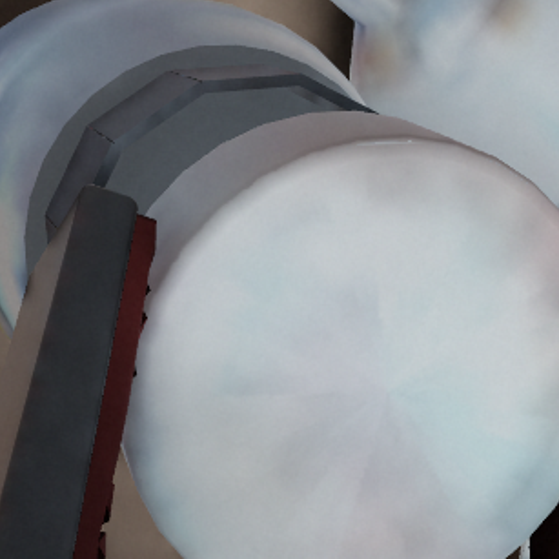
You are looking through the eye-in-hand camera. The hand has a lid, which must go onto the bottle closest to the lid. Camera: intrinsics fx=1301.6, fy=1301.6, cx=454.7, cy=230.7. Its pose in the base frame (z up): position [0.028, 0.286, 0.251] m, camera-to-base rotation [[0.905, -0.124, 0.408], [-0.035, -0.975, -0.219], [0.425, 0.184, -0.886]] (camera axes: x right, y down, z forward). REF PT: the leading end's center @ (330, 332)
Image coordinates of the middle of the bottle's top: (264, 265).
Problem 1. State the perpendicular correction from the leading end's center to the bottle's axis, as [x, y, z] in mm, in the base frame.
[-4.7, 6.7, 0.0]

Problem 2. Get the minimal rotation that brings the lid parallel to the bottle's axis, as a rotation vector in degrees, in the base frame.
[-2, 3, 0]

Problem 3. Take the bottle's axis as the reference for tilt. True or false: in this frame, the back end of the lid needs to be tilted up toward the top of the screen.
True

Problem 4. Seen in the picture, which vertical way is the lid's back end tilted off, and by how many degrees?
Down, 2°

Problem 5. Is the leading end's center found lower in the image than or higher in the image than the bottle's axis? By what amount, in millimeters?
6.5 mm lower

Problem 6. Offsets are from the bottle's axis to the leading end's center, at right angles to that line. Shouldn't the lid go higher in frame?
Yes

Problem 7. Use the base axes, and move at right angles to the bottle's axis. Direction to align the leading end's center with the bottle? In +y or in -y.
+y

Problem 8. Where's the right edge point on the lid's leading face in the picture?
(534, 311)

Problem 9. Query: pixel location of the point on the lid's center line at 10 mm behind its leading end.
(357, 360)

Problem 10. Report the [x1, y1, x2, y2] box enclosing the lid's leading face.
[98, 109, 533, 541]

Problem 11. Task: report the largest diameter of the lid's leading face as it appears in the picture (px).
454

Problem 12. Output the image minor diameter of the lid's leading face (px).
410

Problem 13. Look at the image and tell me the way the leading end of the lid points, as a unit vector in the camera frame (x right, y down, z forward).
[-0.37, -0.22, 0.90]

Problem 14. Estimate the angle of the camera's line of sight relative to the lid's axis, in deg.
24

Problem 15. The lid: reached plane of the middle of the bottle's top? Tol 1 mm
no

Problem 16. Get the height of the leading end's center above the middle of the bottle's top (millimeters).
8.8

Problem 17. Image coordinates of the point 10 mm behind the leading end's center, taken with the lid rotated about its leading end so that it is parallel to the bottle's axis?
(362, 356)

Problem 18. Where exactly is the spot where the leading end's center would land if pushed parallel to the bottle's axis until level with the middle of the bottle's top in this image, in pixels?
(305, 314)
